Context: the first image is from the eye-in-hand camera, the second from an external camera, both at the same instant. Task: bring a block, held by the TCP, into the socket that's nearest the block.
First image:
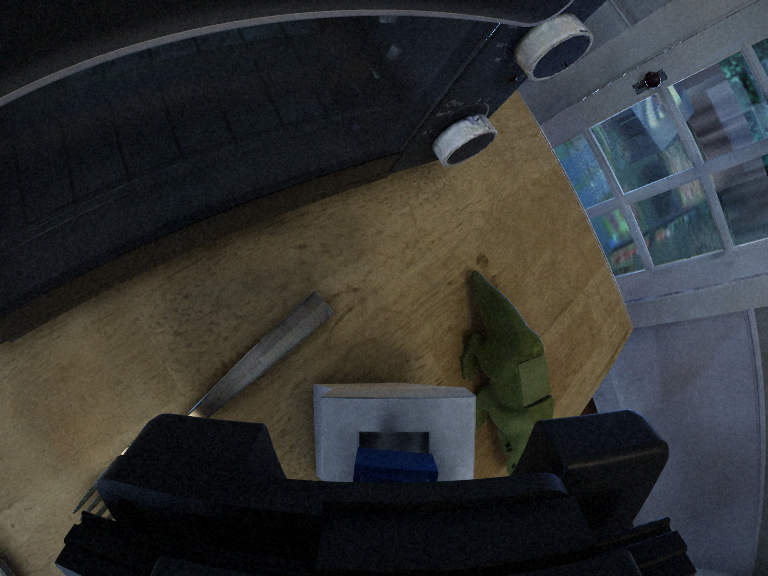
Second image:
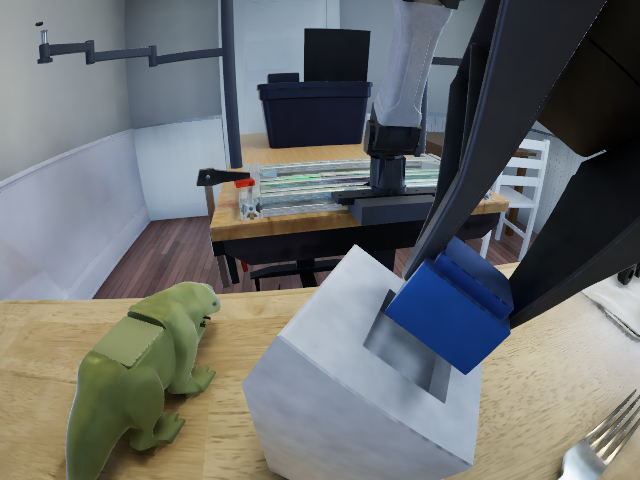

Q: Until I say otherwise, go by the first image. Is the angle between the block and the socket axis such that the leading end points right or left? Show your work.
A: Leading end at [391, 483]
10 mm back along its center line: [391, 493]
If it were straight, that would be at [390, 491]
The difference has a component of 1.5 px right
At about 2.46 px/mm, that's 1.5 / 2.46 = 0.6 mm
Its back end leans asin(0.6 / 10) = 3° that way, so its leading end points left
Answer: left

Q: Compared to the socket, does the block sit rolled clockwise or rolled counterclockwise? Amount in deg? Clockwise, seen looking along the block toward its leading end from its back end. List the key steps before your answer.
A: Across its leading end, its midline runs from [354, 479] to [427, 486]
Matched to the socket, that would run from [354, 483] to [428, 482]
So it's rolled about 7° clockwise
Answer: clockwise, 7 deg

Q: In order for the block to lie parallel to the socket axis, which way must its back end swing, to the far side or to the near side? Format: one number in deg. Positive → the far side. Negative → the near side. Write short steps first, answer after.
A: Leading end at [391, 483]
10 mm back along its center line: [391, 493]
If it were straight, that would be at [390, 491]
The difference has a component of 1.9 px to the far side
At about 2.17 px/mm, that's 1.9 / 2.17 = 0.9 mm
Its back end leans asin(0.9 / 10) = 5° that way, so its leading end points to the near side
Answer: -5

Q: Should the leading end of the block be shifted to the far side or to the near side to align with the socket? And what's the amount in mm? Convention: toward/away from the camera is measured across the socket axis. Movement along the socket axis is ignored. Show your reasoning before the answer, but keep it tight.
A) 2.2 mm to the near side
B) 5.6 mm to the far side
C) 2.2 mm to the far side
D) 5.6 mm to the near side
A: The first image: leading end at [391, 483], socket at [393, 466]
The second image: leading end at [434, 320], socket at [415, 342]
Let g be the gap along the axis, d the offset away from the first image's camera, and s the offset to the right in the first image
s ≈ -0.2 mm
In the first image it looks 7.7 mm out along the axis: 0.32 g + 0.95 d = 7.7
In the second image it looks 9.3 mm out along the axis: 0.82 g + 0.55 d - 0.16 s = 9.3
Solving: g = 7.6 mm, d = 5.6 mm
Answer: D

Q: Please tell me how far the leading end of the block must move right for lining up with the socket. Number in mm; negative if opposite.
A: 0.2

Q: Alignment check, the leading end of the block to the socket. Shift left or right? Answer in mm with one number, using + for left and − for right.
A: -0.2
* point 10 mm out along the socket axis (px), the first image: [392, 473]
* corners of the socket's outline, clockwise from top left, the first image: [356, 431], [430, 431], [429, 498], [357, 498]
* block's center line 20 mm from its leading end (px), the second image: [473, 277]
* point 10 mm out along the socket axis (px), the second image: [435, 325]
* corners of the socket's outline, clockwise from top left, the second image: [389, 288], [455, 338], [445, 404], [362, 345]
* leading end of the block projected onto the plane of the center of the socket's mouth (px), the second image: [420, 333]
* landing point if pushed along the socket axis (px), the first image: [391, 477]
